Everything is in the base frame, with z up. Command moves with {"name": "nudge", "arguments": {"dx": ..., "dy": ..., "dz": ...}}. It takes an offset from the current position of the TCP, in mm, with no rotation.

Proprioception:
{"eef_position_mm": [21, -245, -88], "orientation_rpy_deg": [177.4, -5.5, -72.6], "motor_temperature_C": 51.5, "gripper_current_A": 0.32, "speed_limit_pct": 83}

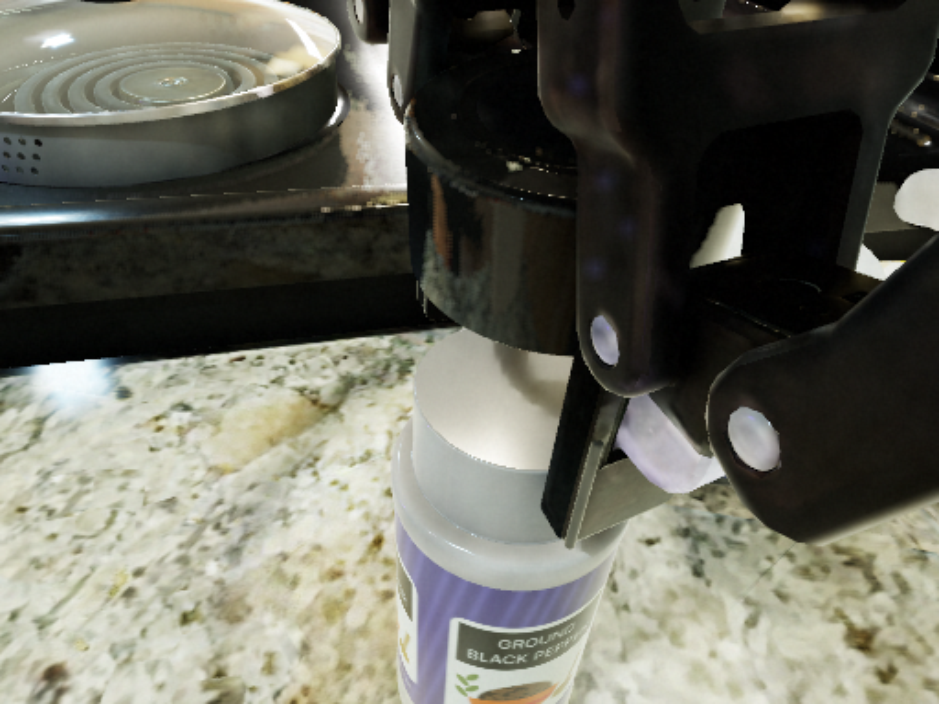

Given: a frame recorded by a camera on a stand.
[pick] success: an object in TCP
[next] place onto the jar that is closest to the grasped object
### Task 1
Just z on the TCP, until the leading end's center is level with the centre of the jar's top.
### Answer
{"name": "nudge", "arguments": {"dx": 0, "dy": 0, "dz": -27}}
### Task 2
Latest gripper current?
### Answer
0.32 A
